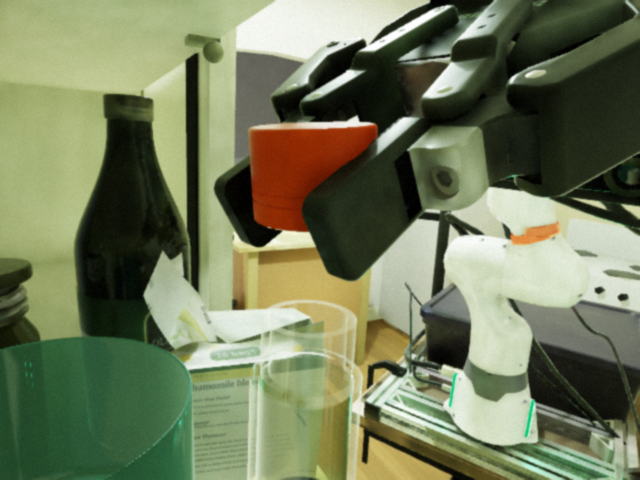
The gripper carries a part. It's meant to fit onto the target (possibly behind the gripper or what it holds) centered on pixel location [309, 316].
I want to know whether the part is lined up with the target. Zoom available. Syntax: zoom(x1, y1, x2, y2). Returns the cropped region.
zoom(150, 90, 500, 440)
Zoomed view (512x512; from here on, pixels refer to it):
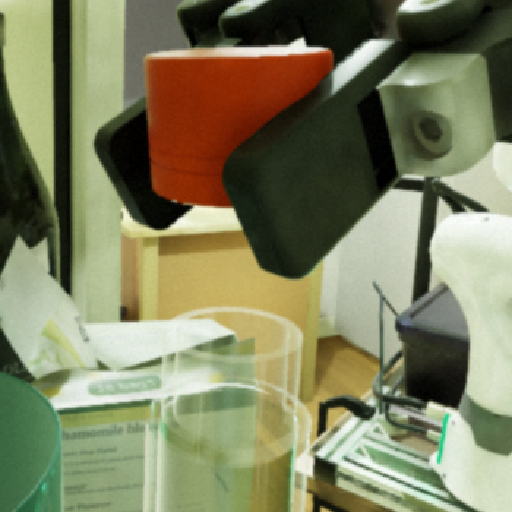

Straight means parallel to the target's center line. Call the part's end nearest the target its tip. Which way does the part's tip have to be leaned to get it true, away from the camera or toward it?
Toward

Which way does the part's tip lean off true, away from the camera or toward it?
Away

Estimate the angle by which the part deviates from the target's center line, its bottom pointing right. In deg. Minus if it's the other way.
5

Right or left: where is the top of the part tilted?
left

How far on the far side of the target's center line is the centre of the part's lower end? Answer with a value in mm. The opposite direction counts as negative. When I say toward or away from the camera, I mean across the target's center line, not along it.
0.1

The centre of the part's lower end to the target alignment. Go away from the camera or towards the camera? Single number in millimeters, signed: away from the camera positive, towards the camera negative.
-0.1
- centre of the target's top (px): (233, 331)
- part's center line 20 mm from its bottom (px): (238, 66)
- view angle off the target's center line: 67°
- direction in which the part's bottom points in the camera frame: [0.03, 0.95, 0.31]
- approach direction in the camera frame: [-0.05, 0.97, 0.22]
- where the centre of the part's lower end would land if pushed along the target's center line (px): (235, 331)
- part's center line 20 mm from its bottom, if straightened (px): (248, 66)
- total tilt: 7°
